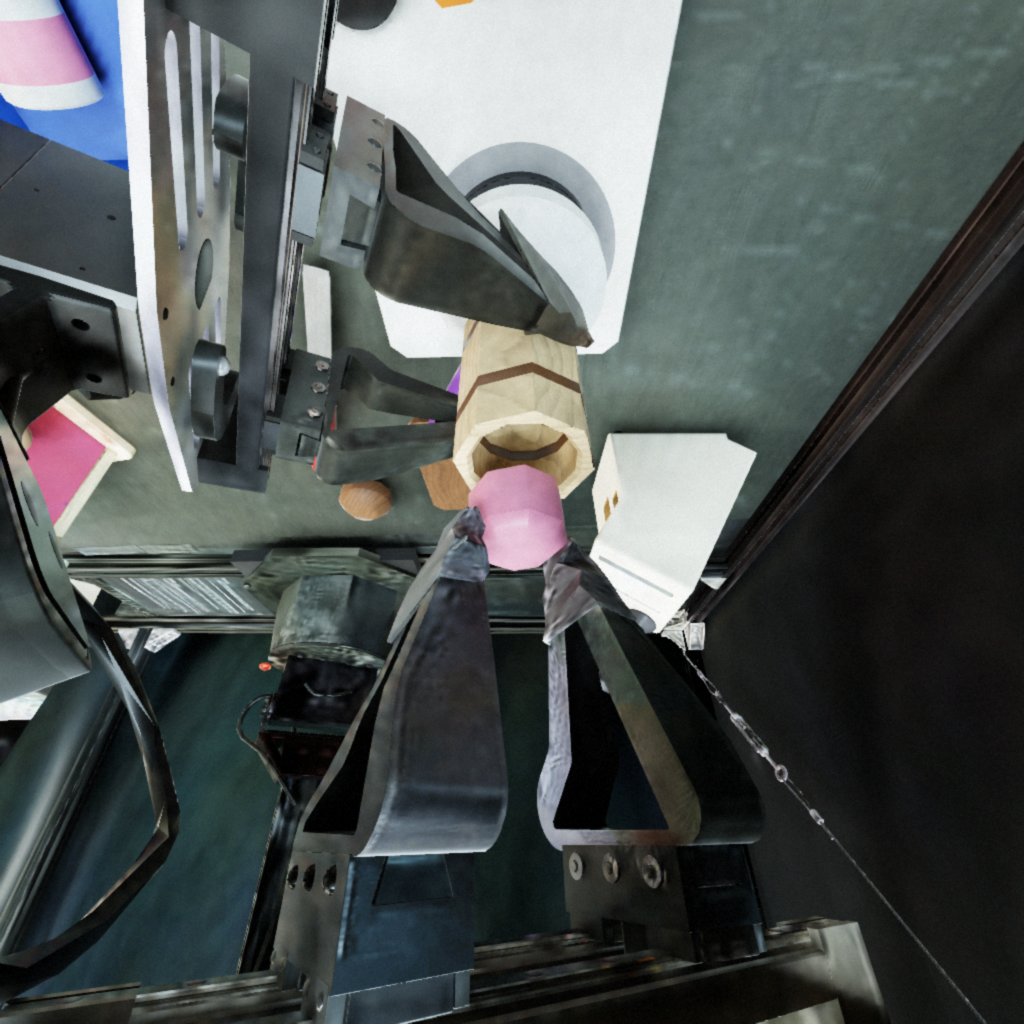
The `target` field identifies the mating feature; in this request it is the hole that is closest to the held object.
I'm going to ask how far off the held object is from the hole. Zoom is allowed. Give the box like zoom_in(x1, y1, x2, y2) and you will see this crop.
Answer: zoom_in(380, 330, 630, 580)
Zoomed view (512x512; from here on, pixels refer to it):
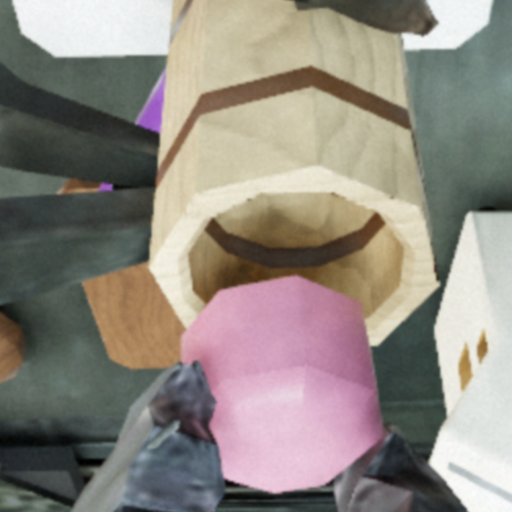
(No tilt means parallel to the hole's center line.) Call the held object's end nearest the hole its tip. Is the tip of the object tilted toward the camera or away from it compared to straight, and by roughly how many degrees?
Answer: Away from the camera, 3°
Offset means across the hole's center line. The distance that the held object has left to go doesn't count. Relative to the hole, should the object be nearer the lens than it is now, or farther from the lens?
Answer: Nearer
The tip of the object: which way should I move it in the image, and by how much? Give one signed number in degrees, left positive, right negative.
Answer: -3°
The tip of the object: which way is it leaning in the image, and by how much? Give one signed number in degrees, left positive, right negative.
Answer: 3°
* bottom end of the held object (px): (276, 320)
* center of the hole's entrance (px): (297, 276)
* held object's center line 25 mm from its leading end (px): (286, 456)
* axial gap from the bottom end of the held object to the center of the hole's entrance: 5.9 mm
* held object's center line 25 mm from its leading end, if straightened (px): (276, 461)
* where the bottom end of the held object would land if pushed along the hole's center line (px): (276, 291)
